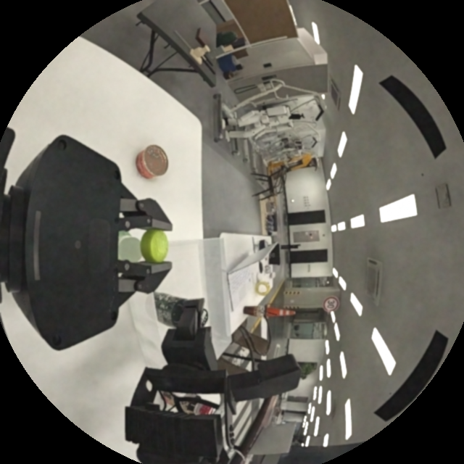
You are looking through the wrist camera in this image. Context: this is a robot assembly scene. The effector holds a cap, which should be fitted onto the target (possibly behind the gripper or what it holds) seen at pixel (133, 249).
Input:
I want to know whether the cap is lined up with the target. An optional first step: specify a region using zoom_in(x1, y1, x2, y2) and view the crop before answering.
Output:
zoom_in(100, 210, 200, 310)
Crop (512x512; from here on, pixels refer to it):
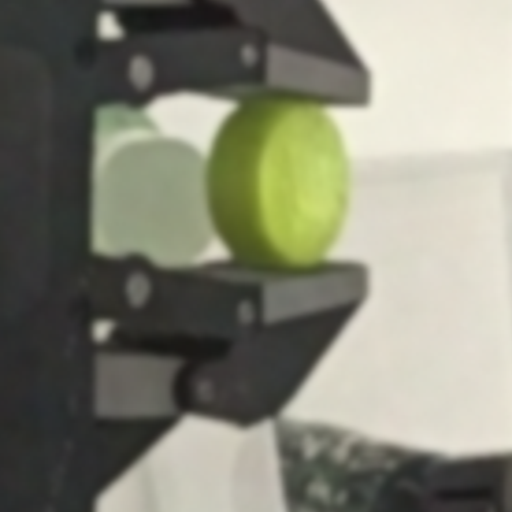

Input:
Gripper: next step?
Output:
Tilt the cap's back end 14° towards the camera, pivoting on its leading end. Shift the cap 3.6 mm down in the image and 3.1 mm towards the camera. Then guide it straight on.
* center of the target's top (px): (171, 203)
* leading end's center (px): (259, 182)
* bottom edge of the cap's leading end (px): (260, 267)
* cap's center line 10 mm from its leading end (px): (302, 183)
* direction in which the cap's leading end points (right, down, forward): [-0.98, 0.02, 0.19]
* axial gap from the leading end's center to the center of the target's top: 25.6 mm
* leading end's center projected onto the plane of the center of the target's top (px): (183, 184)
